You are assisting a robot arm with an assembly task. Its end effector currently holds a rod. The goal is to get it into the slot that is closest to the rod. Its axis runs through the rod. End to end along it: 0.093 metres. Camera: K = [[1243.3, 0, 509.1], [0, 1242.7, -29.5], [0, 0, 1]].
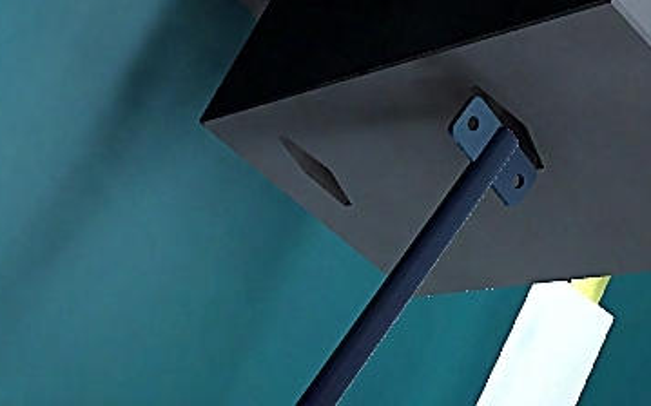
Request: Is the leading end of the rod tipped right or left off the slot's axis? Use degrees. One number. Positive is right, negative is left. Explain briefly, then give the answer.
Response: Leading end at (508, 134)
30 mm back along its center line: (392, 296)
If it were straight, that would be at (438, 311)
The difference has a component of 47.8 px left
At about 7.3 px/mm, that's 47.8 / 7.3 = 6.5 mm
Its rear end leans asin(6.5 / 30) = 13° that way, so its leading end points right
Answer: 13
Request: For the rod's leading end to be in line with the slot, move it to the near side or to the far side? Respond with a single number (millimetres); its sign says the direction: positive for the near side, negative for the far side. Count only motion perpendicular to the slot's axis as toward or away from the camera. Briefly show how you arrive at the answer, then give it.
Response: Leading end at (508, 134), slot at (509, 128)
Gap along the axis ≈ 5.4 mm
Pushed straight in, it lands at (519, 105)
Its miss has a component of 24.8 px to the near side
Scale that way ≈ 3.43 px/mm
Offset = 24.8 / 3.43 = 7.2 mm
Answer: -7.2
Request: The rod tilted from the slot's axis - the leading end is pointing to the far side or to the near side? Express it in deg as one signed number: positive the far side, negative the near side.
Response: -7
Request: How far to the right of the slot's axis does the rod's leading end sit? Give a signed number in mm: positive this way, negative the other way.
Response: 0.2
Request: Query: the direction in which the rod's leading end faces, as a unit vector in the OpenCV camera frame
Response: [0.53, -0.69, 0.50]
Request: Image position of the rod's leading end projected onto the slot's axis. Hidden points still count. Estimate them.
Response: (498, 156)
